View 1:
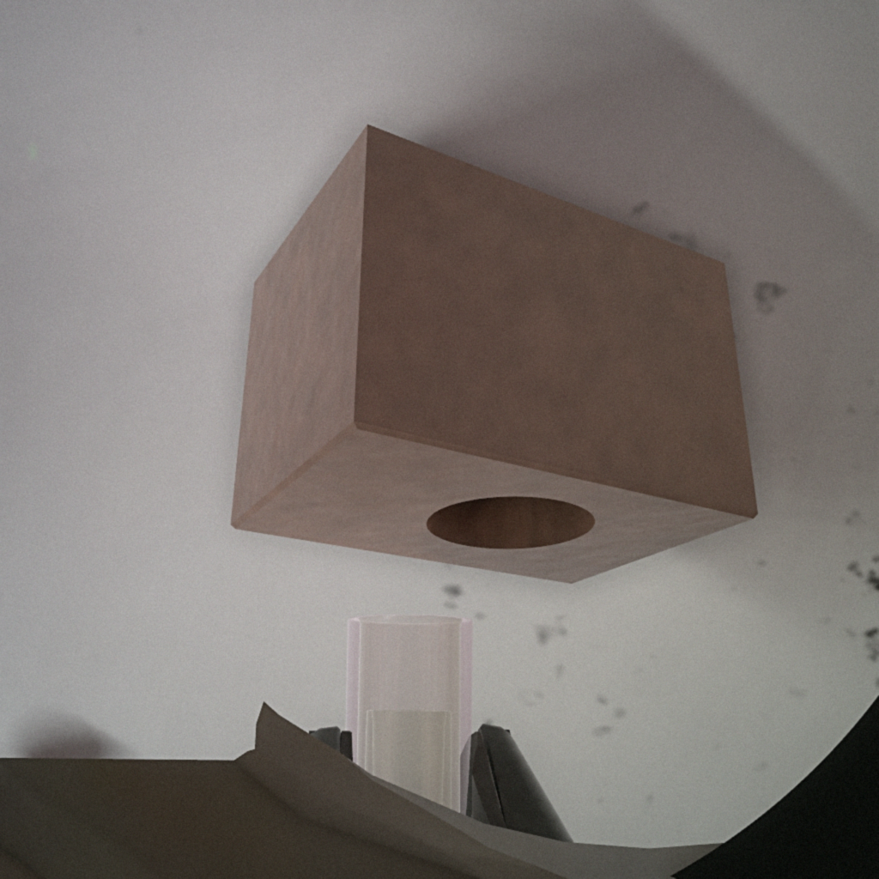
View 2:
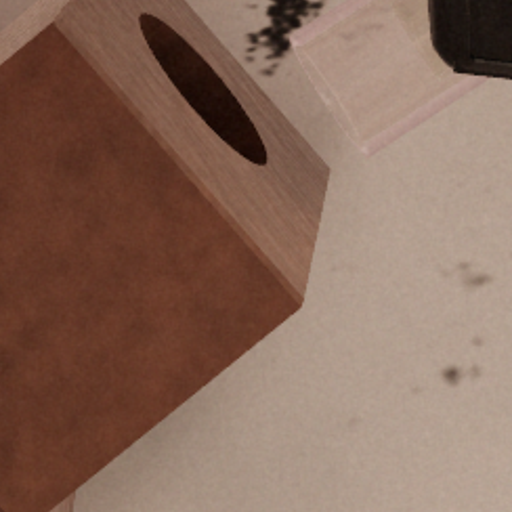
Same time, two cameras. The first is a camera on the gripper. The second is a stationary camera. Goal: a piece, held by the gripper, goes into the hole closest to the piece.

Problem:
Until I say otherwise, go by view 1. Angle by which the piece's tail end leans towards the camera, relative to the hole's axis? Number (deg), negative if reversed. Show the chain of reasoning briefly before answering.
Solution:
If it were straight, the piece would be seen about 78° from end-on
It's seen about 86° from end-on
Its tail end leans 86 - 78 = 8° further from the camera, so its leading end points nearer to the camera
Answer: -8

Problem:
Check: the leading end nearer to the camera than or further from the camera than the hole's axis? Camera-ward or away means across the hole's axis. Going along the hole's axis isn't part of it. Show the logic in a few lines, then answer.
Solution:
View 1: leading end at [410, 619], hole at [510, 524]
View 2: leading end at [328, 97], hole at [203, 89]
Let g be the gap along the axis, d the offset away from view 1's camera, and s the offset to the right in view 1
s ≈ -12.2 mm
In view 1 it looks 11.2 mm out along the axis: 0.95 g + 0.31 d + 0.02 s = 11.2
In view 2 it looks 8.8 mm across the axis (down is positive): 0.8 d - 0.6 s = 8.8
Solving: g = 11.4 mm, d = 1.9 mm
Answer: Further
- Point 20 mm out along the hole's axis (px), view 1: [514, 690]
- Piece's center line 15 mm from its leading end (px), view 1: [408, 749]
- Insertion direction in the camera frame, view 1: [0.01, -0.92, 0.39]
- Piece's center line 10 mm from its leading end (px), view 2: [409, 44]
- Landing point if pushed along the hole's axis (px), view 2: [244, 165]
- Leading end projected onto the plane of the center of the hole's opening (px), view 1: [412, 529]

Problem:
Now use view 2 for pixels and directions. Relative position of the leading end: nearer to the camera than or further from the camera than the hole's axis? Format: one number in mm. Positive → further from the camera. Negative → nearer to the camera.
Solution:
-8.5

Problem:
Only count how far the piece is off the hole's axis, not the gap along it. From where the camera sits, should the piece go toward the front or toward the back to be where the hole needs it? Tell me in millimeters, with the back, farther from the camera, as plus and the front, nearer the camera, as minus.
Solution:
+8.5 mm

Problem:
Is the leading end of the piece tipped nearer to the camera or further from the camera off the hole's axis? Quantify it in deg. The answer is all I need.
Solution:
Nearer, 5 degrees

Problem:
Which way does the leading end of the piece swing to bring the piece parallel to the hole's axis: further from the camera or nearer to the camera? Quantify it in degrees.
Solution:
Further, 5 degrees
